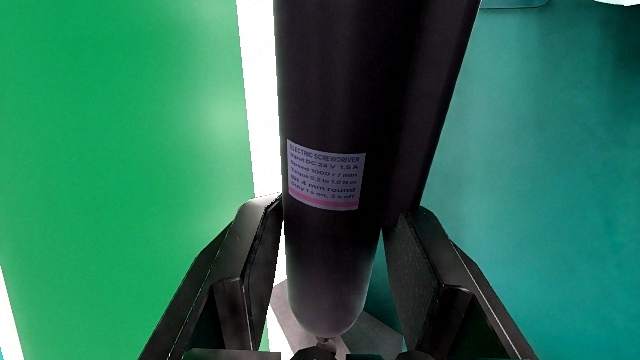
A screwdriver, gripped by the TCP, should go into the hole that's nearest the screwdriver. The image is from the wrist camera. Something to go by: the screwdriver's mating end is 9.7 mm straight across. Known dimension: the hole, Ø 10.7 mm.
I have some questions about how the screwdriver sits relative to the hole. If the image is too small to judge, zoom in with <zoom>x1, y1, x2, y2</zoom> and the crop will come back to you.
<zoom>280, 260, 380, 360</zoom>
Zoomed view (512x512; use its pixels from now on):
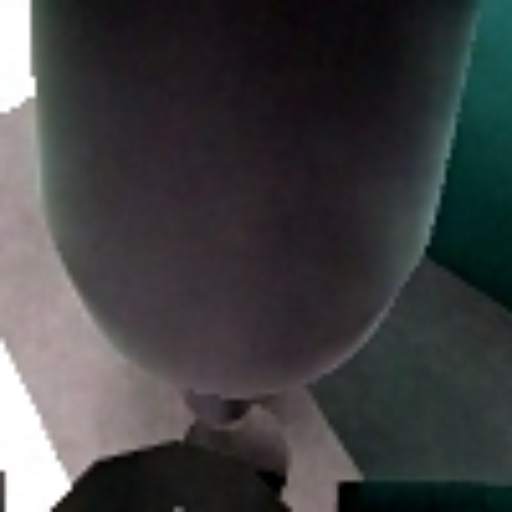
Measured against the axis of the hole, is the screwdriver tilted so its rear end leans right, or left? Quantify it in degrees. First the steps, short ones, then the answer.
Leading end at [219, 381]
50 mm back along its center line: [246, 57]
If it were straight, that would be at [133, 104]
The difference has a component of 123.5 px right
At about 12.78 px/mm, that's 123.5 / 12.78 = 9.7 mm
Its rear end leans asin(9.7 / 50) = 11° that way, so its leading end points left
Final answer: right, 11 deg
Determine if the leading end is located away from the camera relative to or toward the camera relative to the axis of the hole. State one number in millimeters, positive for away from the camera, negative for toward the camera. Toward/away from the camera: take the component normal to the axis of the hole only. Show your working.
Leading end at [219, 381], hole at [234, 459]
Gap along the axis ≈ 1.3 mm
Pushed straight in, it lands at [221, 387]
Its miss has a component of 71.8 px away from the camera
Scale that way ≈ 10.77 px/mm
Offset = 71.8 / 10.77 = 6.7 mm
Final answer: +6.7
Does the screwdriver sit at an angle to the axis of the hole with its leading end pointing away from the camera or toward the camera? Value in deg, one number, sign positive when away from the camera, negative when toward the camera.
-1
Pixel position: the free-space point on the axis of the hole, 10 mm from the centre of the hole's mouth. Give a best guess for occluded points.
[220, 415]
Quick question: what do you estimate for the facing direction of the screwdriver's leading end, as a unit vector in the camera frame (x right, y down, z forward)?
[-0.04, 0.83, 0.56]
